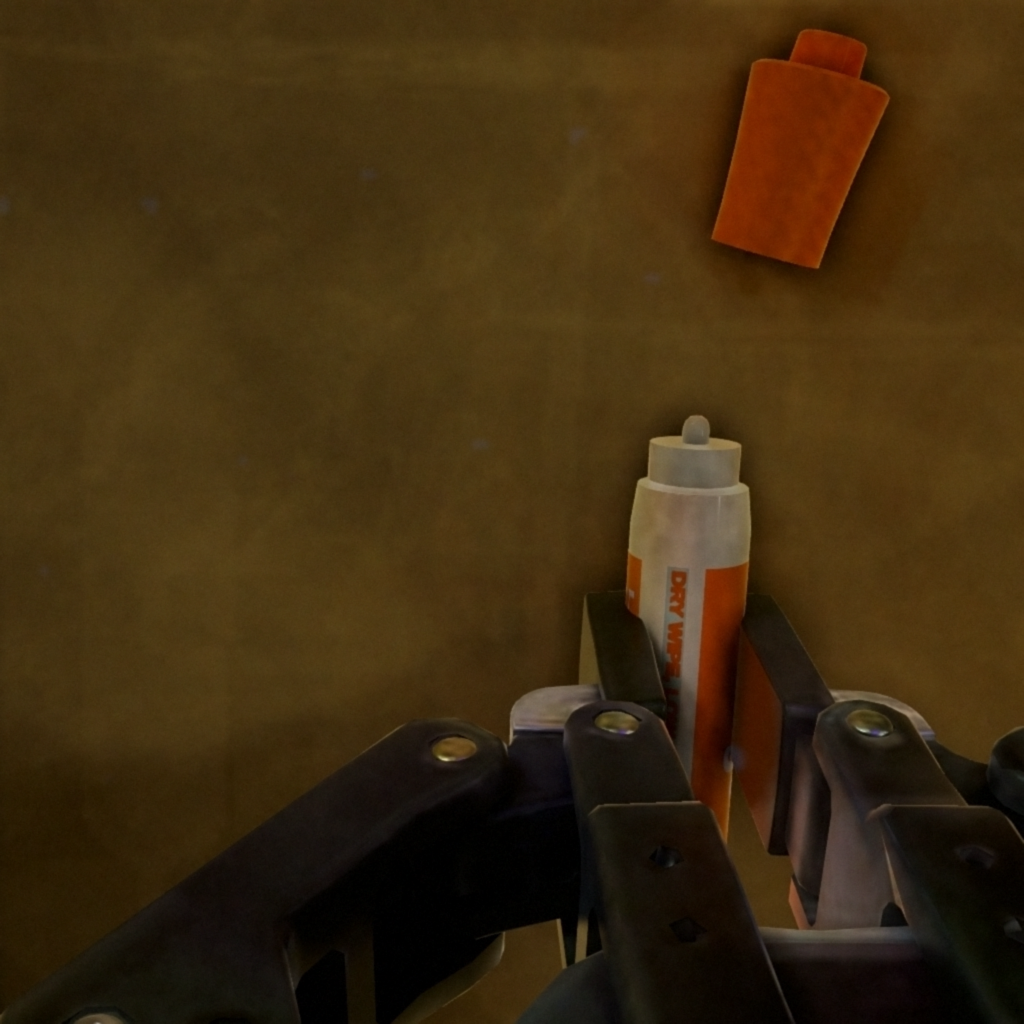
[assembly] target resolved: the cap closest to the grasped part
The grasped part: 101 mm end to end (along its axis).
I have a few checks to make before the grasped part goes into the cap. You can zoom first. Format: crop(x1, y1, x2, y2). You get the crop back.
crop(310, 80, 940, 710)
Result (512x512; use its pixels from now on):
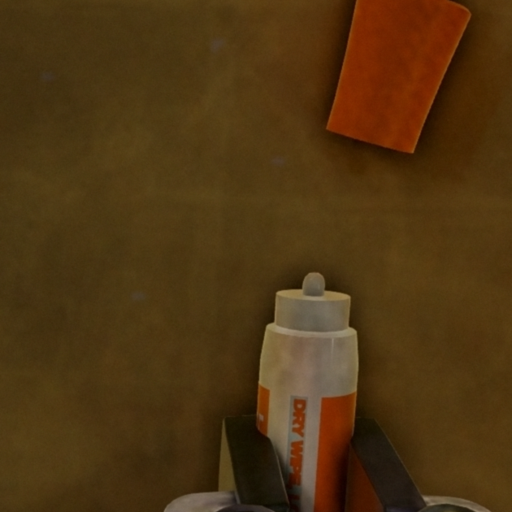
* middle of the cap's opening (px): [369, 140]
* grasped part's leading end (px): [314, 272]
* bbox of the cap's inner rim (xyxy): [330, 129, 408, 152]
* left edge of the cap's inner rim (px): [330, 129]
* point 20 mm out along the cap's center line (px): [333, 251]
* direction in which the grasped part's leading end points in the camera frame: [0.03, -0.98, -0.22]
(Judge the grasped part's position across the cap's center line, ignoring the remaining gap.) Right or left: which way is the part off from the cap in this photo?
It's off to the left.
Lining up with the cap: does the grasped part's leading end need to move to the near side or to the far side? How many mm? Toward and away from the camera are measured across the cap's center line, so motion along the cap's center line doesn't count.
Hard to tell from this view: probably between 1 mm to the near side and 18 mm to the far side. A closer look or another angle would help.
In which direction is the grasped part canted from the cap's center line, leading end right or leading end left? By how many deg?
14 degrees left
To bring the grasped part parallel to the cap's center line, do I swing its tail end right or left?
left
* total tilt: 14 degrees
